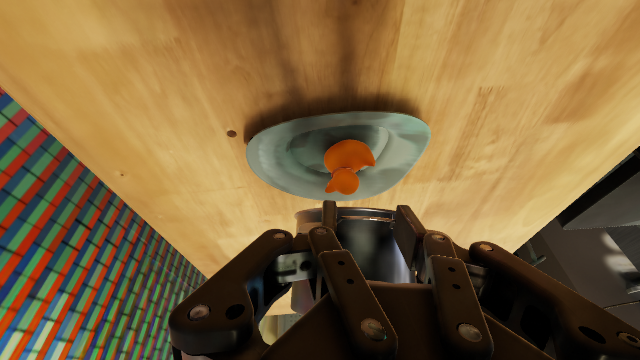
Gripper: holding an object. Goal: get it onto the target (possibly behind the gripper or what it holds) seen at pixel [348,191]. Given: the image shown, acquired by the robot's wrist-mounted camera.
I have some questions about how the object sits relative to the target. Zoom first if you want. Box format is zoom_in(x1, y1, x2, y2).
zoom_in(260, 140, 430, 310)
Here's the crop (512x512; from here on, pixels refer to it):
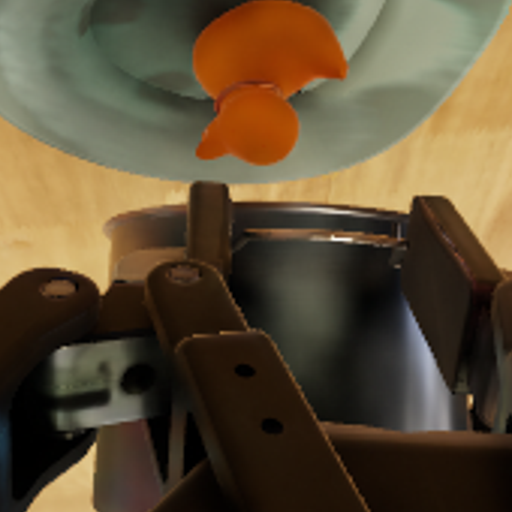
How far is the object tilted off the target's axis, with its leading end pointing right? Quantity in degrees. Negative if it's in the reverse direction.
+11
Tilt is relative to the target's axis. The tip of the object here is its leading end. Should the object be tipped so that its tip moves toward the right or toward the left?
Its tip should move toward the left.
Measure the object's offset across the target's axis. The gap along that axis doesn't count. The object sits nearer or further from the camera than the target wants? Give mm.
Nearer, 8.8 mm.
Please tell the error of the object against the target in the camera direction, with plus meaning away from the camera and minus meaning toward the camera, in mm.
-8.8 mm
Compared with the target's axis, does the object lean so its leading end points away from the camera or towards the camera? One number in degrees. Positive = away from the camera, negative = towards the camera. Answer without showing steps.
-20
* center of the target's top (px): [265, 155]
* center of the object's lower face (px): [282, 236]
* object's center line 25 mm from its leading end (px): [281, 333]
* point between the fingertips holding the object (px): [313, 229]
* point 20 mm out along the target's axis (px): [275, 211]
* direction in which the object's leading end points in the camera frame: [0.05, -0.95, 0.30]
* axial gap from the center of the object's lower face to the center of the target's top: 3.34 cm
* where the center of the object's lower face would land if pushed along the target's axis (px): [265, 137]
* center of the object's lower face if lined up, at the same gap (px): [282, 253]
